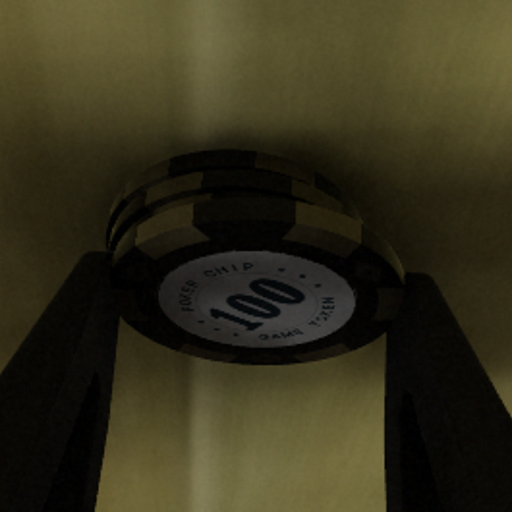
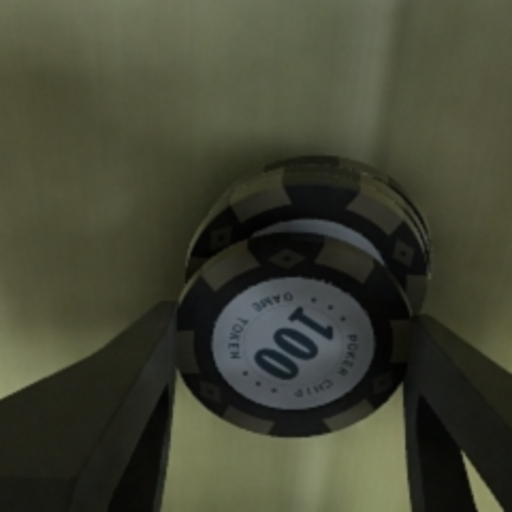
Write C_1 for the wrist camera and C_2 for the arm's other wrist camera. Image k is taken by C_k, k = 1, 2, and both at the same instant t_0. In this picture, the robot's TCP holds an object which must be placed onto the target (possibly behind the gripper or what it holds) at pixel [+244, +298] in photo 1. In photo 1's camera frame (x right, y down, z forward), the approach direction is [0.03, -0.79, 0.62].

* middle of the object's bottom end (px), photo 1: (257, 284)
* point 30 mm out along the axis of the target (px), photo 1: (230, 497)
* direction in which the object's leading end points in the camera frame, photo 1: [0.02, -0.84, 0.54]
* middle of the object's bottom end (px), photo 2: (293, 335)
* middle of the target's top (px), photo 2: (306, 287)
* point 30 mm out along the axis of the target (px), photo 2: (311, 417)
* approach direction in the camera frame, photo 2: [-0.01, -0.65, 0.76]
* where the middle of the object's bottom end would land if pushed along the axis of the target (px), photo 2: (293, 324)
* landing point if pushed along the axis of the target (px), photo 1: (258, 267)
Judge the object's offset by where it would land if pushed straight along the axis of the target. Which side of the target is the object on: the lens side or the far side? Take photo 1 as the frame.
the lens side
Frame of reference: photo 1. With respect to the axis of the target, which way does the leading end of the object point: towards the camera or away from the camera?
towards
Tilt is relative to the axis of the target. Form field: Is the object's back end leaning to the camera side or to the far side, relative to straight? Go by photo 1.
The back end leans 5° to the far side.
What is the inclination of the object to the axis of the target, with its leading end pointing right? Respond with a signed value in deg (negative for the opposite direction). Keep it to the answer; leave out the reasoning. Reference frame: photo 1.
-1
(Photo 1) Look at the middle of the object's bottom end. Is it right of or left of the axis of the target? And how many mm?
2 mm right
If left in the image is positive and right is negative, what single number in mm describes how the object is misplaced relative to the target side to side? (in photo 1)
-2 mm
